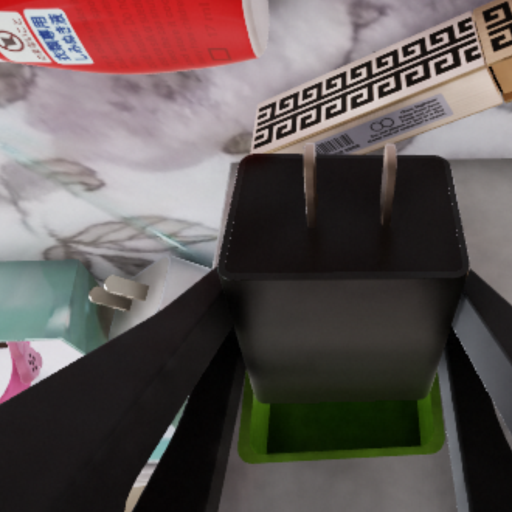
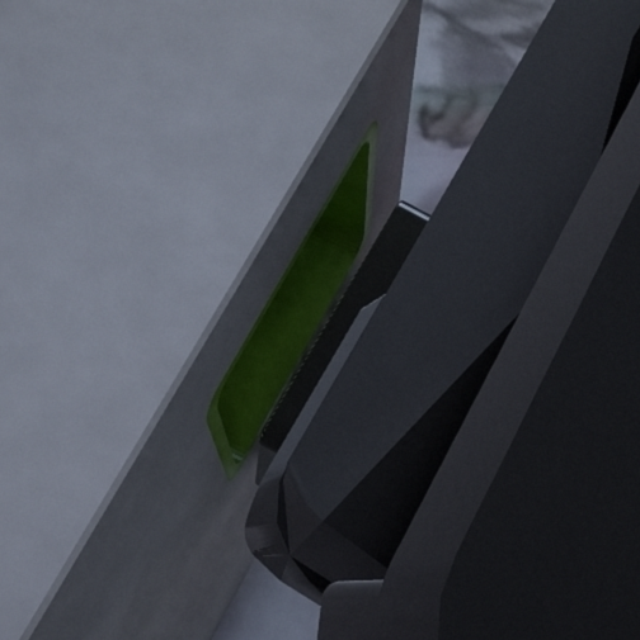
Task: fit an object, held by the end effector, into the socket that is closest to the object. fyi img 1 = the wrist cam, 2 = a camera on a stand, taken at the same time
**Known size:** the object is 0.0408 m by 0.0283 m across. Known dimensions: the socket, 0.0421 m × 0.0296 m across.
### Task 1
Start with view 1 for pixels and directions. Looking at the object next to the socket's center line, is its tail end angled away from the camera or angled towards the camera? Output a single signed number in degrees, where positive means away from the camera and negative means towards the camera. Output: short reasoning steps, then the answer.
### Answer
Leading end at (344, 343)
50 mm back along its center line: (346, 215)
If it were straight, that would be at (339, 240)
The difference has a component of 25.7 px away from the camera
At about 4.91 px/mm, that's 25.7 / 4.91 = 5.2 mm
Its tail end leans asin(5.2 / 50) = 6° that way, so its leading end points towards the camera
=> 6

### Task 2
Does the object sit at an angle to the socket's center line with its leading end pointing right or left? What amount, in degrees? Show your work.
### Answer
Leading end at (344, 343)
50 mm back along its center line: (346, 215)
If it were straight, that would be at (339, 240)
The difference has a component of 8.2 px right
At about 5.72 px/mm, that's 8.2 / 5.72 = 1.4 mm
Its tail end leans asin(1.4 / 50) = 2° that way, so its leading end points left
=> Left, 2°

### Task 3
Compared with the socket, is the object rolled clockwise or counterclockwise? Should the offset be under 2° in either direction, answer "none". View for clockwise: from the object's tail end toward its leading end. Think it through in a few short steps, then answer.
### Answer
Across its leading end, its midline runs from (260, 344) to (425, 341)
Matched to the socket, that would run from (260, 345) to (425, 340)
So it's rolled about 1° clockwise
=> none

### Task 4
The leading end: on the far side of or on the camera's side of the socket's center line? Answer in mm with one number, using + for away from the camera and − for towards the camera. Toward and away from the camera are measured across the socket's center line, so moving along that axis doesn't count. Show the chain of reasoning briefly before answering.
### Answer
View 1: leading end at (344, 343), socket at (342, 380)
View 2: leading end at (323, 345), socket at (300, 309)
Let g be the gap along the axis, d the offset away from view 1's camera, and s the offset to the right in view 1
s ≈ 0.8 mm
In view 1 it looks 8.5 mm out along the axis: 0.27 g + 0.96 d - 0.01 s = 8.5
In view 2 it looks 5.3 mm out along the axis: 0.98 g + 0.21 d - 0.07 s = 5.3
Solving: g = 3.8 mm, d = 7.8 mm
=> 7.8
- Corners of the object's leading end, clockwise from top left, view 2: (402, 190), (374, 276), (252, 486), (257, 436)
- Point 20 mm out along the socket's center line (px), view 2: (431, 369)
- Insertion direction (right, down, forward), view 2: [-0.89, -0.42, 0.17]
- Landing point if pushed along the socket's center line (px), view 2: (300, 335)
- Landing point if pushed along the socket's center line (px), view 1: (344, 348)

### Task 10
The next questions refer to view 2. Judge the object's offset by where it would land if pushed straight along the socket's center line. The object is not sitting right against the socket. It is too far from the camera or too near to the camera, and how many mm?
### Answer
Too far from the camera, by 7.1 mm.

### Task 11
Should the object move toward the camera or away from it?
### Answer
toward

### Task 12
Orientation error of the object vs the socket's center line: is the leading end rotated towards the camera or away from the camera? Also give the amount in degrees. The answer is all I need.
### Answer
Towards, 5°
